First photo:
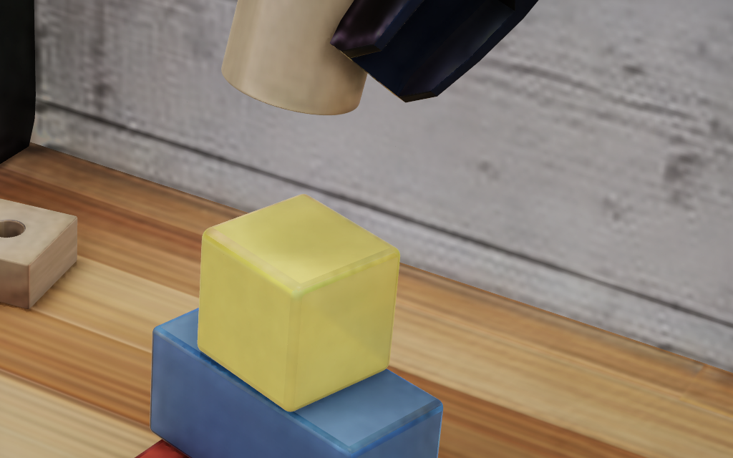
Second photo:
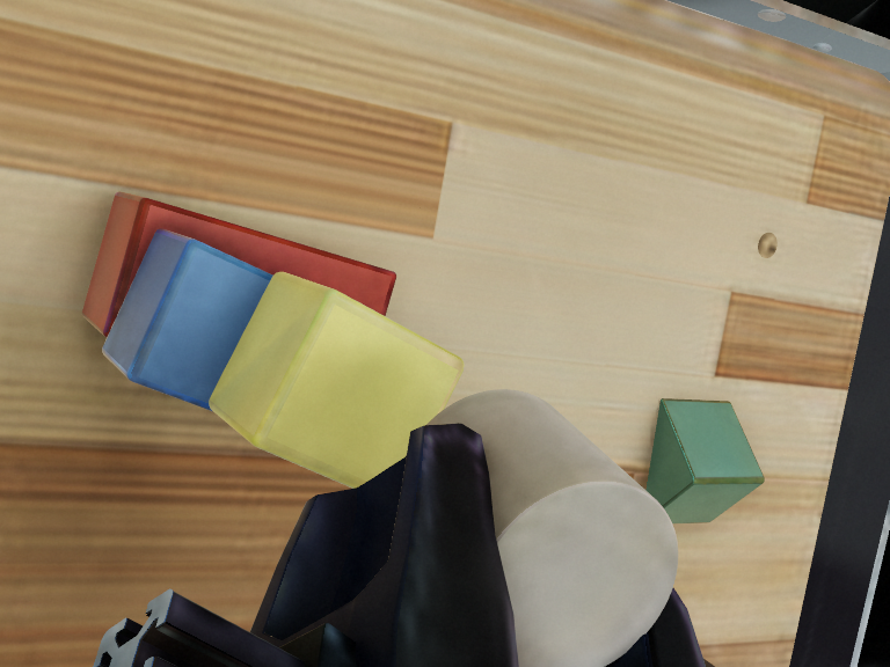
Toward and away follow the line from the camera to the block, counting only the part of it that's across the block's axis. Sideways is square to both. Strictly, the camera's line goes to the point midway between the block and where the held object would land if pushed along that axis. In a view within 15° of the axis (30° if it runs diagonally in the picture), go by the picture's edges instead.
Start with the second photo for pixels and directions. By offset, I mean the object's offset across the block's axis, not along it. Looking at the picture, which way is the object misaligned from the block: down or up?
Down
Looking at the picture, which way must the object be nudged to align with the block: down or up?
Up
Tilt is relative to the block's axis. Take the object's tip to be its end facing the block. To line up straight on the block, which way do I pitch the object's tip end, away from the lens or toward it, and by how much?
Toward the lens, 2°
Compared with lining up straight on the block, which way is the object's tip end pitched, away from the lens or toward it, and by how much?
Away from the lens, 2°
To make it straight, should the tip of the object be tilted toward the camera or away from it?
The tip should be tilted 2° toward the camera.
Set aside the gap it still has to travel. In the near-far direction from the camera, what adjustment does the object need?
Move it nearer the camera.
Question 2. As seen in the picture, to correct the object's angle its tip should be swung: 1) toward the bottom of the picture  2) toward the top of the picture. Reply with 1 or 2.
1
